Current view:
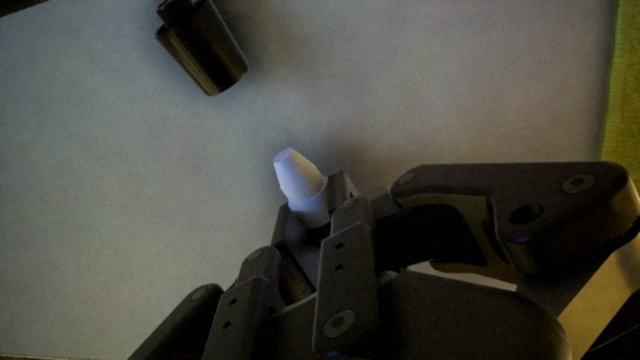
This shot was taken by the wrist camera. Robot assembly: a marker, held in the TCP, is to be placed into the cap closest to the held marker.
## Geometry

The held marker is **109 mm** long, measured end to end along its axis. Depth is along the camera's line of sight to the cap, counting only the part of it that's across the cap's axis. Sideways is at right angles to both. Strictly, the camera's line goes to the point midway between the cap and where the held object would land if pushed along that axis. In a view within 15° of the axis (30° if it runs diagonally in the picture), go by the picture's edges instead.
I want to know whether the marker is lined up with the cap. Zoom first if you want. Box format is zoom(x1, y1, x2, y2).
zoom(150, 50, 370, 270)
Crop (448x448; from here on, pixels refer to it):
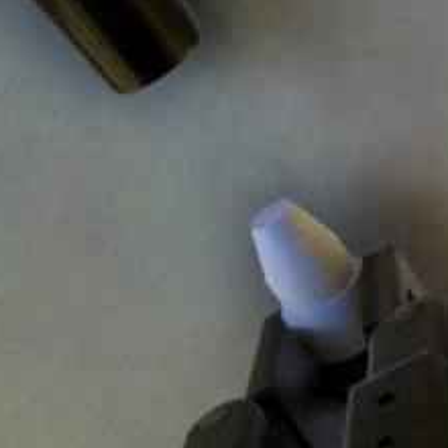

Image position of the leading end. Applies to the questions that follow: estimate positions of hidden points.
[270, 214]

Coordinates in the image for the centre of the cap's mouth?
[157, 60]

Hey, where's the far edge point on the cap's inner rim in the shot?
[149, 49]

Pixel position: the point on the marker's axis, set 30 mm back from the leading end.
[358, 342]

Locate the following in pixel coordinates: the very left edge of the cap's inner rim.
[118, 88]

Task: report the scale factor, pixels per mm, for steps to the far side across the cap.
1.9

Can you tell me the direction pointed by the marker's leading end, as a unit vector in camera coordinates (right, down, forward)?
[-0.50, -0.75, -0.43]

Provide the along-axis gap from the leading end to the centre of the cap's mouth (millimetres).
31.2 mm

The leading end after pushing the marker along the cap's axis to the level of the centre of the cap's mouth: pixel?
[161, 65]

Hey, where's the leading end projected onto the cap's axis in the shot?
[265, 207]

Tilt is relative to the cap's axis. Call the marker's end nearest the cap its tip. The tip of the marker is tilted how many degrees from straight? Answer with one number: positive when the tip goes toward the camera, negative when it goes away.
-6°

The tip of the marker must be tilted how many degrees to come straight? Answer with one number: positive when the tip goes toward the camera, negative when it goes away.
+6°

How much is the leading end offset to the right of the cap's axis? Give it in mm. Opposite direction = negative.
0.0

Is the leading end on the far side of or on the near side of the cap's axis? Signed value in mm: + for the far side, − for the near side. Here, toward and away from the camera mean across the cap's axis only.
-3.2
